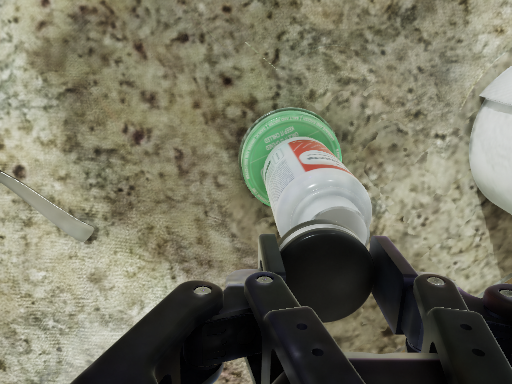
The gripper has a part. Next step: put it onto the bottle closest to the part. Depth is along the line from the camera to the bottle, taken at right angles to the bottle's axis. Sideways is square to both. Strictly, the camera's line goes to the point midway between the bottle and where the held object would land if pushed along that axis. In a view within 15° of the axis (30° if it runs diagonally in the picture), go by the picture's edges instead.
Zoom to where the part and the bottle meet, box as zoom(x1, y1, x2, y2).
zoom(210, 144, 450, 384)
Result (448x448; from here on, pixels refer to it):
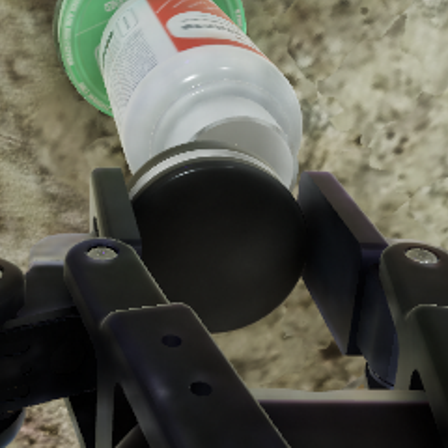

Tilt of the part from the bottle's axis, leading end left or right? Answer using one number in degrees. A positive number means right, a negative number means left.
+1

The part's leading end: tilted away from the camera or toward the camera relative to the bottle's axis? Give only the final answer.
away

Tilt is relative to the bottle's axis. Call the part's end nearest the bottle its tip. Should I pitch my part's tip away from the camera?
No.
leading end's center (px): (202, 222)
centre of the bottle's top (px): (235, 174)
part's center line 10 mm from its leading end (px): (210, 243)
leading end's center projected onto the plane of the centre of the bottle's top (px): (185, 183)
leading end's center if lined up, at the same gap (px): (258, 213)
